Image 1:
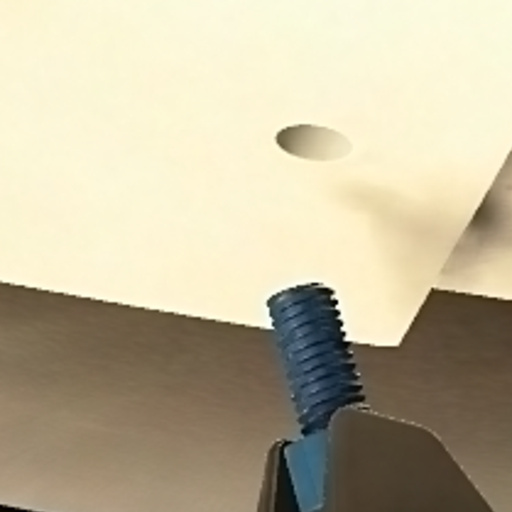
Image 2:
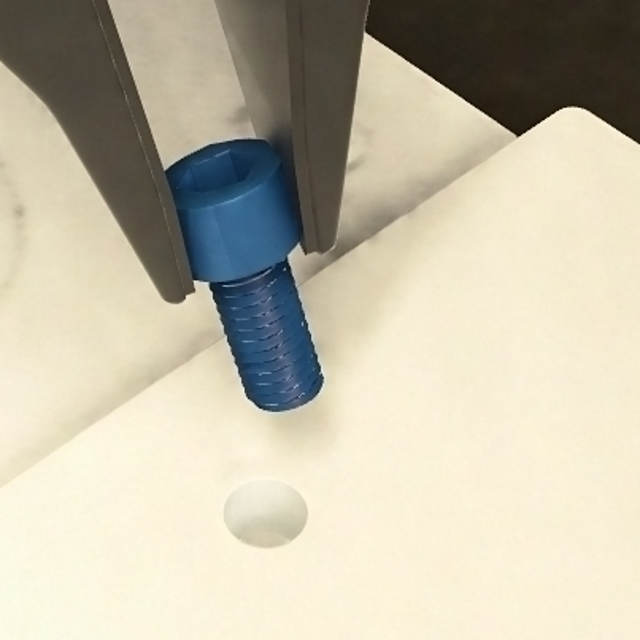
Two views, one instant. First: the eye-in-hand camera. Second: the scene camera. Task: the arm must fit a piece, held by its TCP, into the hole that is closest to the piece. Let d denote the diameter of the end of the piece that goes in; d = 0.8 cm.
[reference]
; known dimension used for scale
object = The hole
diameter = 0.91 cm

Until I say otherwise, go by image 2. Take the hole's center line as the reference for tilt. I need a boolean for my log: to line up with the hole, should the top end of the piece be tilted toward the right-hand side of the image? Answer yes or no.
yes
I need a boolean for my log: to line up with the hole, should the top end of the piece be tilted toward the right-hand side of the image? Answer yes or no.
yes
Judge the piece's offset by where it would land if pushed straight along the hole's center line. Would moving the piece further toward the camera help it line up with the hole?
Yes
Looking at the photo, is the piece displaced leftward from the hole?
No
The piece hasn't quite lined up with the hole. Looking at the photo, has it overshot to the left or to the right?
It has overshot to the right.
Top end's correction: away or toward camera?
toward
